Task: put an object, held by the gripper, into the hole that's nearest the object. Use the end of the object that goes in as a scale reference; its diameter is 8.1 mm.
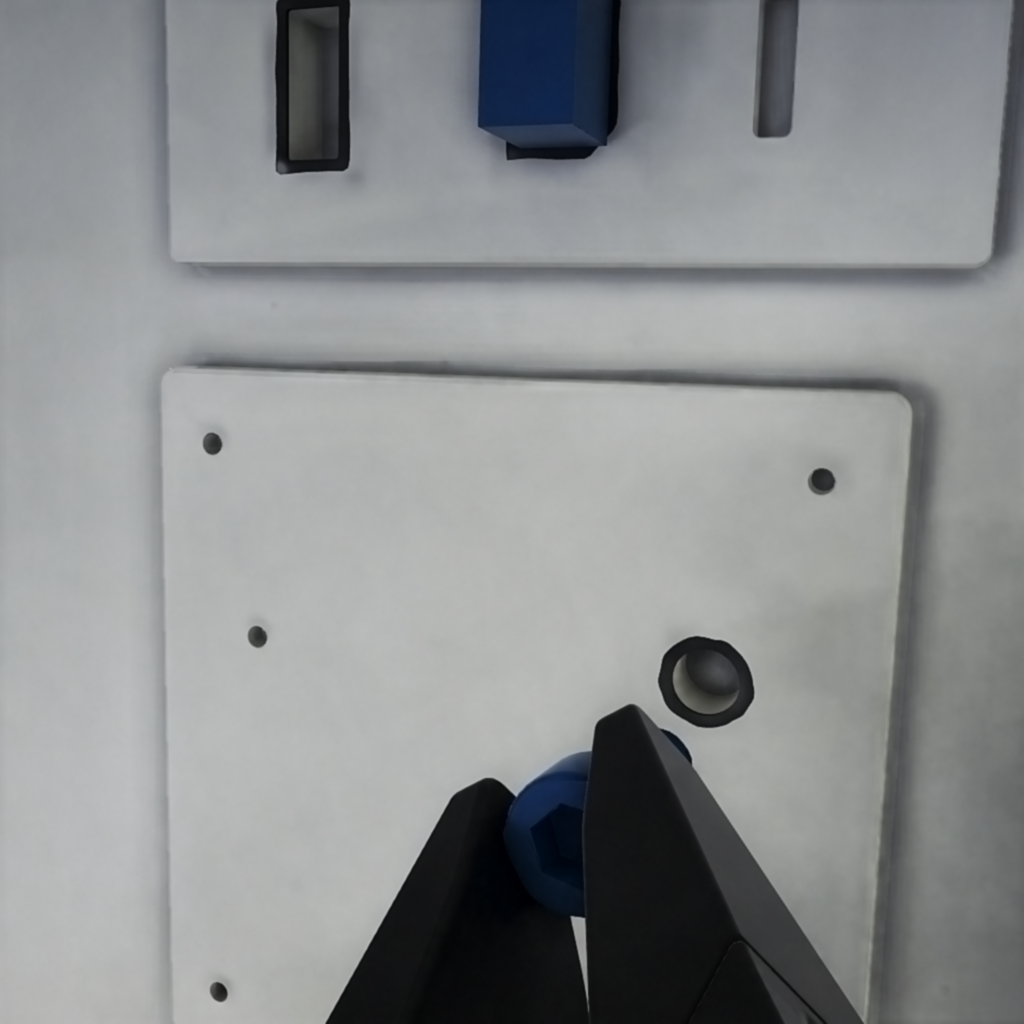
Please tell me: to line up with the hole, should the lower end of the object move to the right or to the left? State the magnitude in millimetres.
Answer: Left, 0.4 mm

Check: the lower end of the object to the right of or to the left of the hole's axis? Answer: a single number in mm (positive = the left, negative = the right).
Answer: -0.4

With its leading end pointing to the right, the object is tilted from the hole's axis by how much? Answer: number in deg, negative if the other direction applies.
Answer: +2

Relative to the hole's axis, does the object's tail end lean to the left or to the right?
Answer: Left

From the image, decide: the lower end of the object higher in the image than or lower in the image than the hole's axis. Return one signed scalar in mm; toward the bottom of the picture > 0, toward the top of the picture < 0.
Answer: +0.3

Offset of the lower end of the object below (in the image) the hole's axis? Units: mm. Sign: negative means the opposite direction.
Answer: +0.3

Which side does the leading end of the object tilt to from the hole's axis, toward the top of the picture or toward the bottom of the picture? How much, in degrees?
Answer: Down, 4°
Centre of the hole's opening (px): (705, 682)
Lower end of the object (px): (655, 763)
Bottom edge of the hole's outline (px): (704, 715)
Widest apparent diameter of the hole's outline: 70 px
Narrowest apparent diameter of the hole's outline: 64 px
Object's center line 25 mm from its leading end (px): (582, 834)
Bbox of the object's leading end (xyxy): [619, 726, 693, 801]
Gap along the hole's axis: 31.7 mm
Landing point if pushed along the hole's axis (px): (708, 685)
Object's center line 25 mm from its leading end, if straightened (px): (593, 858)
